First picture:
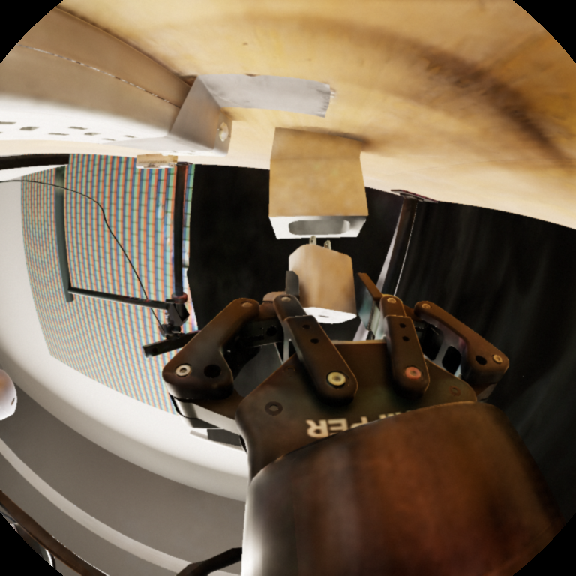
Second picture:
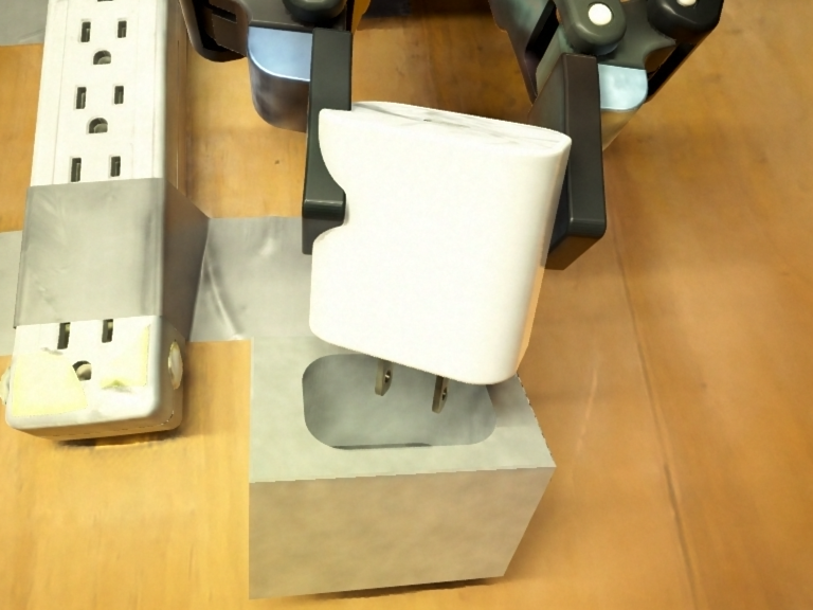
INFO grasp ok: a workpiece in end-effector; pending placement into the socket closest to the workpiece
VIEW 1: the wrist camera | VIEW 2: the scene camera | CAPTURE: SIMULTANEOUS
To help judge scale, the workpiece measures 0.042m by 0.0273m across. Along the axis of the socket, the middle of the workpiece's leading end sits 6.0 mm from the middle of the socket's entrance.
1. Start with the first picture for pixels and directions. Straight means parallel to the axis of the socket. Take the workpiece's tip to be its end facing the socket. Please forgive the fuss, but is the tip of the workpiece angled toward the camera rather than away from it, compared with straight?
No
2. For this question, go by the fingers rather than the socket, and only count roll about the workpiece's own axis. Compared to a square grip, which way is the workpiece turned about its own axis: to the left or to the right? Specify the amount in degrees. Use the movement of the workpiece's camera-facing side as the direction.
26 degrees right
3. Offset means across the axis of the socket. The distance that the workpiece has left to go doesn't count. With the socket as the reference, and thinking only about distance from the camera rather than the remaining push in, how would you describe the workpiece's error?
Further from the camera than the target
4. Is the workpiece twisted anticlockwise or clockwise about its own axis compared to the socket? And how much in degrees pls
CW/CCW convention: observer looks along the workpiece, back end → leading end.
33 degrees clockwise
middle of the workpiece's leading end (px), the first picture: (319, 238)
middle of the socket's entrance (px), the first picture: (319, 227)
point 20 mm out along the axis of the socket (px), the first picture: (320, 255)
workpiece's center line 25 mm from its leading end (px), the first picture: (321, 269)
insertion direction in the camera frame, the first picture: [-0.01, -0.99, 0.15]
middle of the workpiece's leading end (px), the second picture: (410, 400)
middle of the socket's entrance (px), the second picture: (399, 397)
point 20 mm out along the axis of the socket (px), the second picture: (413, 330)
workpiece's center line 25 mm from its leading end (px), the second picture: (424, 293)
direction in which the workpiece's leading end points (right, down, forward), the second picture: [-0.11, 0.90, 0.43]
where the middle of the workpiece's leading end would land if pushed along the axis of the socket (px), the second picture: (406, 419)
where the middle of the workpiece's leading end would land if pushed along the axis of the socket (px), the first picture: (319, 231)
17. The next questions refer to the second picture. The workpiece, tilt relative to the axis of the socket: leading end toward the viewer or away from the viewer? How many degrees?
13 degrees toward
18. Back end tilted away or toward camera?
away
